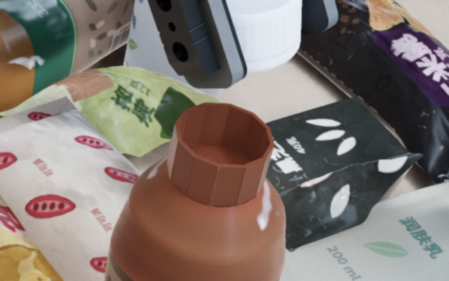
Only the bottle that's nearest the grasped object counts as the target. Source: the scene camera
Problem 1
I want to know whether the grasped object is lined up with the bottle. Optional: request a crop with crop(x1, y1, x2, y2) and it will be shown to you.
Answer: crop(80, 0, 350, 270)
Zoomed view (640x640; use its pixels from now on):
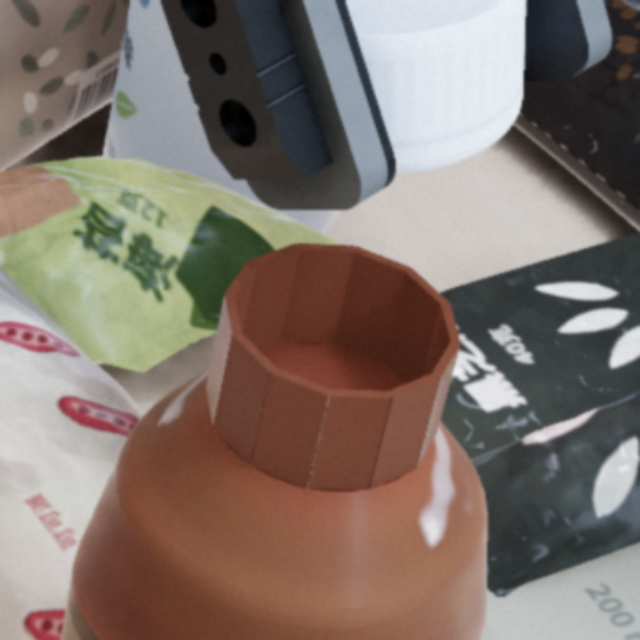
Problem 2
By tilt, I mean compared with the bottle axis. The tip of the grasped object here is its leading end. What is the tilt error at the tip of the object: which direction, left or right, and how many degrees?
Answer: Right, 11°
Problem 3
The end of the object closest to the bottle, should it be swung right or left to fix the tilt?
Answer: It should be swung left.
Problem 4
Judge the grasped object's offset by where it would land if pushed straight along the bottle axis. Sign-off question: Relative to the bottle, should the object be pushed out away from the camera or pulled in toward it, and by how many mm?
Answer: In toward the camera, 13.5 mm
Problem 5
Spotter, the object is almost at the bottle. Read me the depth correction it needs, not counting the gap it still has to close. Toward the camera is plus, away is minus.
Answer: +13.5 mm
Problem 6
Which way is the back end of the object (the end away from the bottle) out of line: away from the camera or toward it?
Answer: Away from the camera
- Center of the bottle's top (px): [342, 318]
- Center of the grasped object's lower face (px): [379, 104]
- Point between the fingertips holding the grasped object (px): [428, 90]
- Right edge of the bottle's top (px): [459, 345]
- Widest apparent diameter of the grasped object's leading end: 283 px
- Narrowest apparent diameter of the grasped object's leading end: 143 px
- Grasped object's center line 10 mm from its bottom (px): [379, 39]
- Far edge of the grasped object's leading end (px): [397, 35]
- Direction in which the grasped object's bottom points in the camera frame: [0.00, 0.82, 0.57]
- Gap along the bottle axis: 26.9 mm
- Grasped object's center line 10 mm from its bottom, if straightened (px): [393, 43]
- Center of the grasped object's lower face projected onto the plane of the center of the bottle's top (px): [344, 257]
